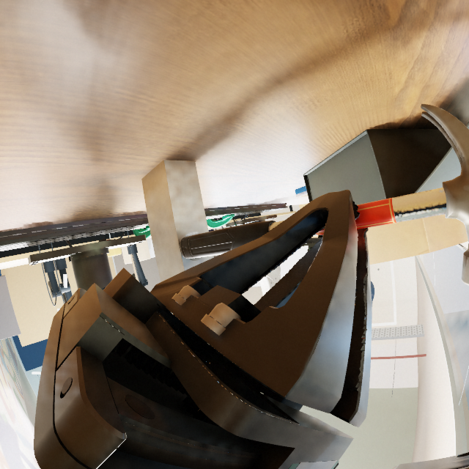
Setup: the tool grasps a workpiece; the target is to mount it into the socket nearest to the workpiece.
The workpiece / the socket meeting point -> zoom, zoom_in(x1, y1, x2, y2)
zoom_in(130, 200, 240, 310)
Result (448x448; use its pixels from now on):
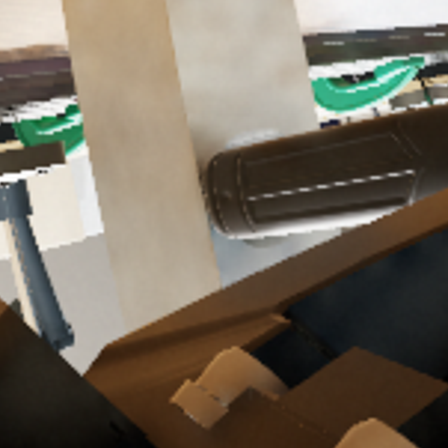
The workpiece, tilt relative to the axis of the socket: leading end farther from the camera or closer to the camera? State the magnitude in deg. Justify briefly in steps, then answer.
If it were straight, the workpiece would be seen about 32° from end-on
It's seen about 33° from end-on
Its back end leans 33 - 32 = 1° farther from the camera, so its leading end points closer to the camera
So: 1 degree closer
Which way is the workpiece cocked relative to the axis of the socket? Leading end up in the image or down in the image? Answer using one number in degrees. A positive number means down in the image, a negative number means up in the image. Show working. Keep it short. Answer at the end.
Leading end at (225, 195)
50 mm back along its center line: (411, 163)
If it were straight, that would be at (406, 162)
The difference has a component of 1.5 px down in the image
At about 7.01 px/mm, that's 1.5 / 7.01 = 0.2 mm
Its back end leans asin(0.2 / 50) = 0° that way
So: 0
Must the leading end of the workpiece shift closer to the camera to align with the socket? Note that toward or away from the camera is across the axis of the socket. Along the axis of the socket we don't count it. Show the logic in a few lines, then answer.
Leading end at (225, 195), socket at (264, 187)
Gap along the axis ≈ 0.1 mm
Pushed straight in, it lands at (225, 195)
Its miss has a component of 40.6 px closer to the camera
Scale that way ≈ 4.51 px/mm
Offset = 40.6 / 4.51 = 9.0 mm
So: No
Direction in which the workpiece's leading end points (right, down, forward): [-0.69, 0.14, 0.71]
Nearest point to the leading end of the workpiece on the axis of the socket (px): (265, 187)
